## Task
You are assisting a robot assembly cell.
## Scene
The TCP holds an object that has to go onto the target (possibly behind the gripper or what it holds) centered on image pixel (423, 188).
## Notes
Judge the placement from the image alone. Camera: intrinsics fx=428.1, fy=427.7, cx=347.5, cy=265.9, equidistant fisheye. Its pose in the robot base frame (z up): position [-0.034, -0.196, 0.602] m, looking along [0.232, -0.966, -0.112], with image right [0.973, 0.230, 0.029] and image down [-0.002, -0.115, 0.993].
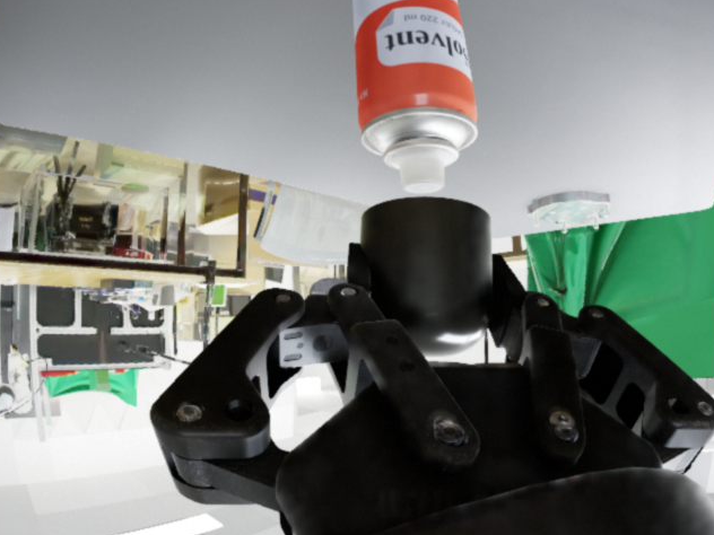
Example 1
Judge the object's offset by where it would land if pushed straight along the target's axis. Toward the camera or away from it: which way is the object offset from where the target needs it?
Toward
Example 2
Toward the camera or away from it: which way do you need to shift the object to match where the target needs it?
Away
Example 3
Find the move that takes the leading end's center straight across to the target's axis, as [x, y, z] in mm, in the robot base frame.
[1.4, -3.6, 0.0]
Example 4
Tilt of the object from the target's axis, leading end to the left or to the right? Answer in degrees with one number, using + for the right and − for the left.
4
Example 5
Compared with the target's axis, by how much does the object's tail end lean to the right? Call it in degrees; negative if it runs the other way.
-4
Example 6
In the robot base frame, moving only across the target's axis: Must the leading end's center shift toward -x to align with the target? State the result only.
no
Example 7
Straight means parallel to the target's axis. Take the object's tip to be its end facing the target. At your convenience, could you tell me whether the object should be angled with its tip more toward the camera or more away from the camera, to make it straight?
Toward
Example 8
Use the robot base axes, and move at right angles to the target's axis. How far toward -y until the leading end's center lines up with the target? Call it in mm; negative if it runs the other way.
3.6
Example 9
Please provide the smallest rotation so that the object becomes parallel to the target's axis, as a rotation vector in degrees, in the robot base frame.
[6, 7, 0]
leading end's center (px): [426, 221]
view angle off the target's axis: 74 degrees
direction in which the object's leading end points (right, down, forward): [0.06, -0.97, 0.23]
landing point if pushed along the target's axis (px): [423, 185]
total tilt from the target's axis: 9 degrees
